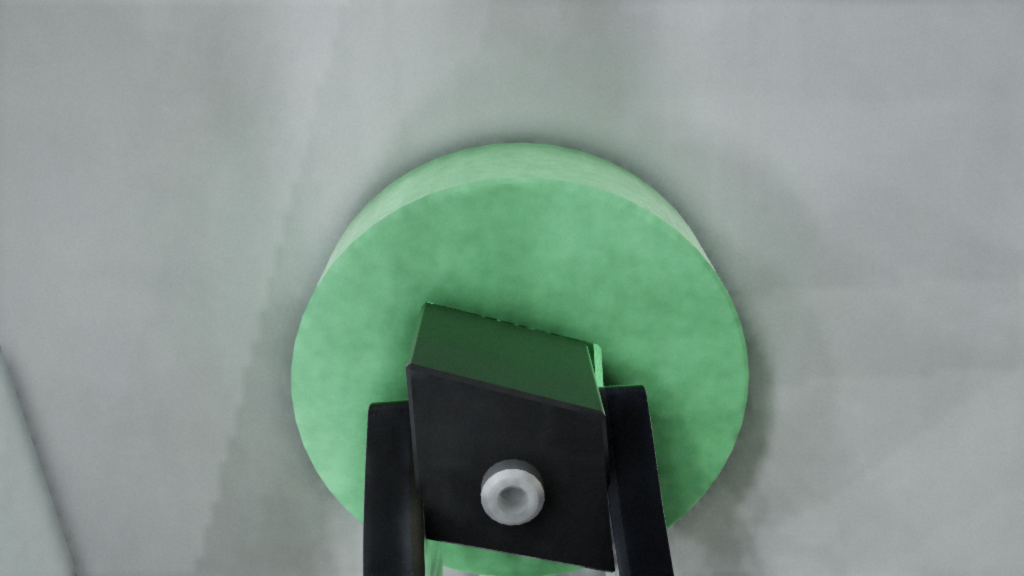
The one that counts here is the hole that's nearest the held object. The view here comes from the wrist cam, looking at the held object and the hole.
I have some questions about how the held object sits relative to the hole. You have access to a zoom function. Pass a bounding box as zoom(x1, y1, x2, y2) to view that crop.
zoom(330, 206, 700, 576)
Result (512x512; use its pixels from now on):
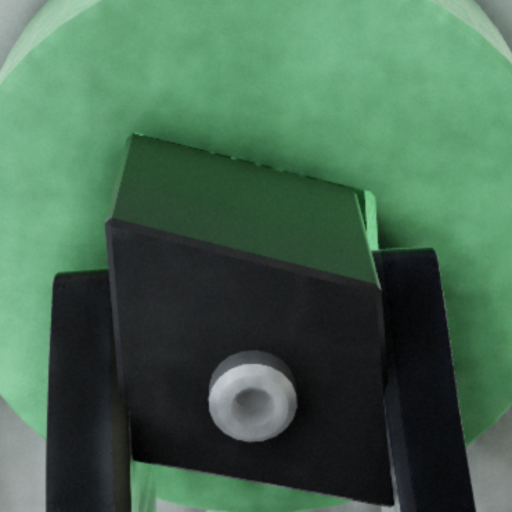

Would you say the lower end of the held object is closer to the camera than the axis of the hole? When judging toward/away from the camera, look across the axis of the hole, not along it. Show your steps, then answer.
Leading end at x=253, y=259, hole at x=263, y=267
Gap along the axis ≈ 2.6 mm
Pushed straight in, it lands at x=253, y=248
Its miss has a component of 20.0 px closer to the camera
Scale that way ≈ 7.71 px/mm
Offset = 20.0 / 7.71 = 2.6 mm
Answer: yes

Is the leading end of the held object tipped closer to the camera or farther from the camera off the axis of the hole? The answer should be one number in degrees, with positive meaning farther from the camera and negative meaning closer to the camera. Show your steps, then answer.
Leading end at x=253, y=259
20 mm back along its center line: x=256, y=346
If it were straight, that would be at x=256, y=364
The difference has a component of 17.9 px closer to the camera
At about 8.79 px/mm, that's 17.9 / 8.79 = 2.0 mm
Its tail end leans asin(2.0 / 20) = 6° that way, so its leading end points farther from the camera
Answer: +6

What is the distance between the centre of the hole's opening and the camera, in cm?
14.1 cm

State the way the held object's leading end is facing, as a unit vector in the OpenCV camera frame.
[-0.01, -0.30, 0.95]

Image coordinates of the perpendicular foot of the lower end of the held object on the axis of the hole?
x=264, y=279
